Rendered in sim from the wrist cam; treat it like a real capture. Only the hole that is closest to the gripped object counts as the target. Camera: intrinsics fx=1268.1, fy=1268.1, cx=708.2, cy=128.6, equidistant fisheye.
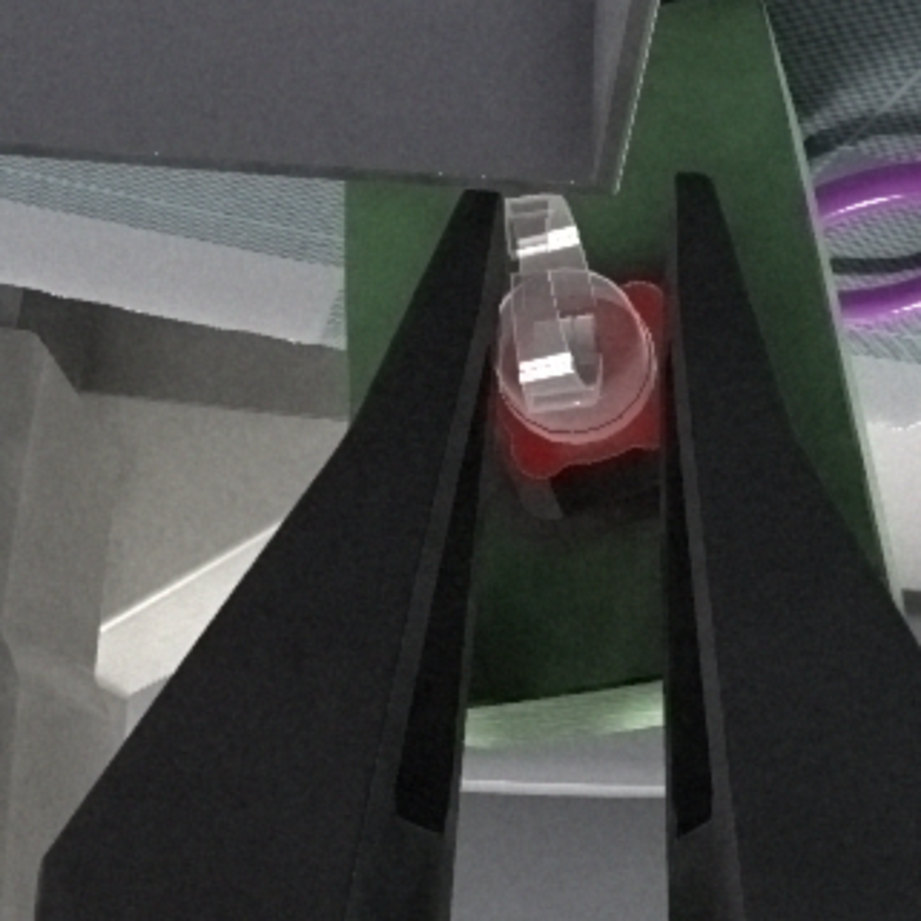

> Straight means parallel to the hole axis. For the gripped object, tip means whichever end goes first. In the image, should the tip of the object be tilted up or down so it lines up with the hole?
down
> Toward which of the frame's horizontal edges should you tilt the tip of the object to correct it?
Toward the bottom edge
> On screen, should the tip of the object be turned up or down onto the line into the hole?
down
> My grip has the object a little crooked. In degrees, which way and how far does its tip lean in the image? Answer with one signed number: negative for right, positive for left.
8.7°
